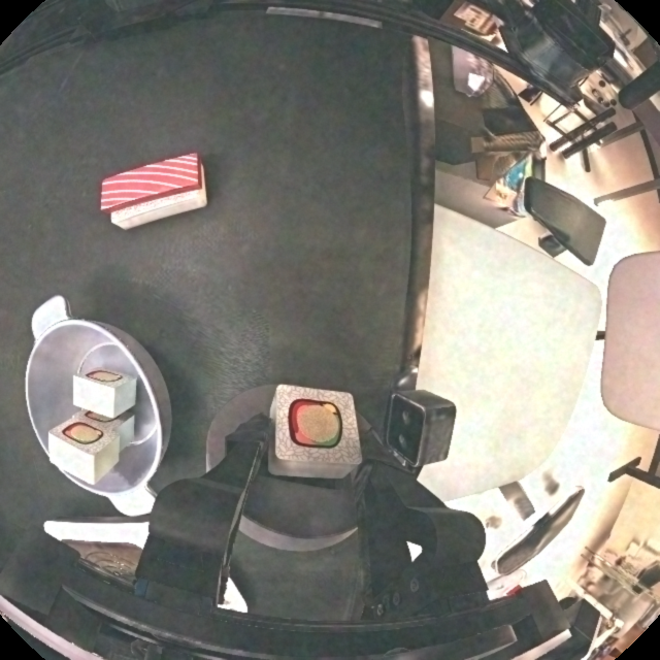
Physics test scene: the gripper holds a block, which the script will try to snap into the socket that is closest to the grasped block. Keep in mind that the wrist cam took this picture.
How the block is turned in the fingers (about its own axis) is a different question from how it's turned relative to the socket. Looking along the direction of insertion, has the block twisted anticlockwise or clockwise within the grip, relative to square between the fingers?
anticlockwise

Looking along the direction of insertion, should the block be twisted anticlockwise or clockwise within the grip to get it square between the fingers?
clockwise

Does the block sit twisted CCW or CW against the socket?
It sits twisted 7.8° CCW.

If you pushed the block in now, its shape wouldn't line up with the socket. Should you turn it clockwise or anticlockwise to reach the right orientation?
Turn it clockwise.

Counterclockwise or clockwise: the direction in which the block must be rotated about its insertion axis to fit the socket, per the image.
clockwise

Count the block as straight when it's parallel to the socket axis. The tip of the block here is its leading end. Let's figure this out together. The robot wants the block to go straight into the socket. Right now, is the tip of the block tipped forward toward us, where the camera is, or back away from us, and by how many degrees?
Back away from us, 10.7 degrees.

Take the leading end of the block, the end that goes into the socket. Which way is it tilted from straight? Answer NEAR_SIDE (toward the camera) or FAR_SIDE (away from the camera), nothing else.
FAR_SIDE
